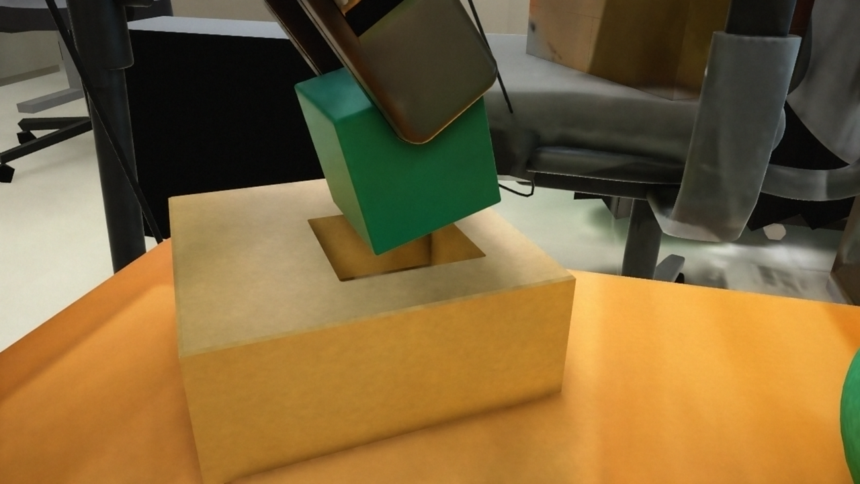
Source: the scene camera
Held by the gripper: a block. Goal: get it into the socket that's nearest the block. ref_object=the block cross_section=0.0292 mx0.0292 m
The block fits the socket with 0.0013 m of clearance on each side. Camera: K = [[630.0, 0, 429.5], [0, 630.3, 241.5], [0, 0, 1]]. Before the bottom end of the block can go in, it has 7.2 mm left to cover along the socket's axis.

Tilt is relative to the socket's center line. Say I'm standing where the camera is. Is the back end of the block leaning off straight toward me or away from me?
Toward
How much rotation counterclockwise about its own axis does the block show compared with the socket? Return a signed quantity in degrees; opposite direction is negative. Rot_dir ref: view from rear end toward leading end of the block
3
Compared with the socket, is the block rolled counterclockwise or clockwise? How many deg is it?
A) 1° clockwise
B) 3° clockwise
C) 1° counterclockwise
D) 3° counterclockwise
D
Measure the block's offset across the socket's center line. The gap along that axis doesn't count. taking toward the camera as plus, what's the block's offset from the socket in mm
-2.5 mm
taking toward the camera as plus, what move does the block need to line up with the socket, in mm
+2.5 mm
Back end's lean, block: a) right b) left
b
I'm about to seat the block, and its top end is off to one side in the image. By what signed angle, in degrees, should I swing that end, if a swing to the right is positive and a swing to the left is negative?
13°
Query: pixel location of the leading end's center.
(413, 202)
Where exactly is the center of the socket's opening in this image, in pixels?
(391, 236)
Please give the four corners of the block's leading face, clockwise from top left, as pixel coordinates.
(333, 202), (442, 158), (502, 202), (376, 257)
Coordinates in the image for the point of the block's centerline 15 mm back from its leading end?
(397, 141)
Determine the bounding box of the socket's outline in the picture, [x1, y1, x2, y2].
[306, 202, 487, 282]
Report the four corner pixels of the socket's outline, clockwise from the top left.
(306, 219), (431, 202), (487, 256), (340, 282)
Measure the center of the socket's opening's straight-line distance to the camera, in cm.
14.1 cm
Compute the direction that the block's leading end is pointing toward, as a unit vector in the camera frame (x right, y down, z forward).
[0.21, 0.82, 0.54]
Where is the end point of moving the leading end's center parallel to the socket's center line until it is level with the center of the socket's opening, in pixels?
(413, 231)
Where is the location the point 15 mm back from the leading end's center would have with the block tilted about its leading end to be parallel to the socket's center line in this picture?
(413, 136)
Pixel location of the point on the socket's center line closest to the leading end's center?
(391, 207)
